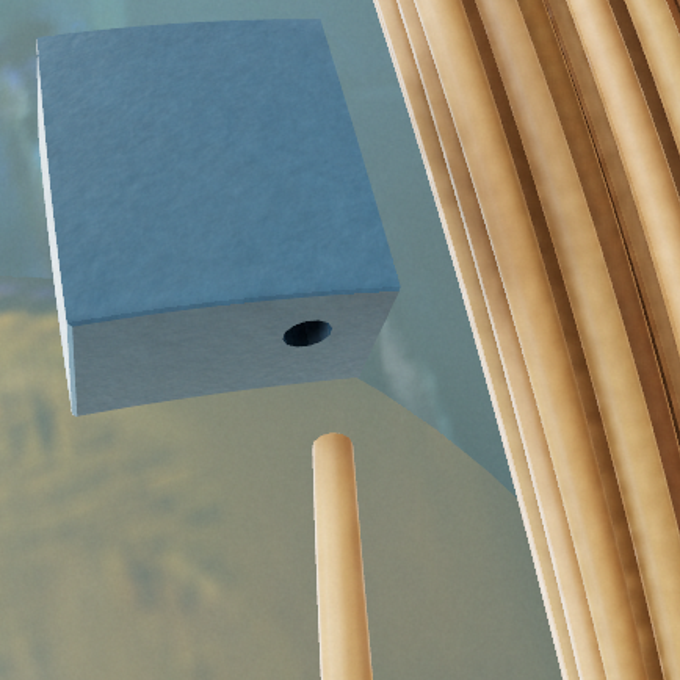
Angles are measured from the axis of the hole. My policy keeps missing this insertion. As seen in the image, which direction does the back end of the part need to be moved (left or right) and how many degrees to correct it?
Right, 8 degrees

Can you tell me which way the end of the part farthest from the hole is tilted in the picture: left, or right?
Left

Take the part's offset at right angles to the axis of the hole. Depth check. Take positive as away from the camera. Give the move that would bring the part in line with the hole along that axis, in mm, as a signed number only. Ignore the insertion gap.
-4.1

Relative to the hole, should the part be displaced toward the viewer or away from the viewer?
Toward the viewer

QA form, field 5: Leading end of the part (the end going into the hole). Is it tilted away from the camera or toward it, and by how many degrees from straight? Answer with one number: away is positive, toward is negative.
17°
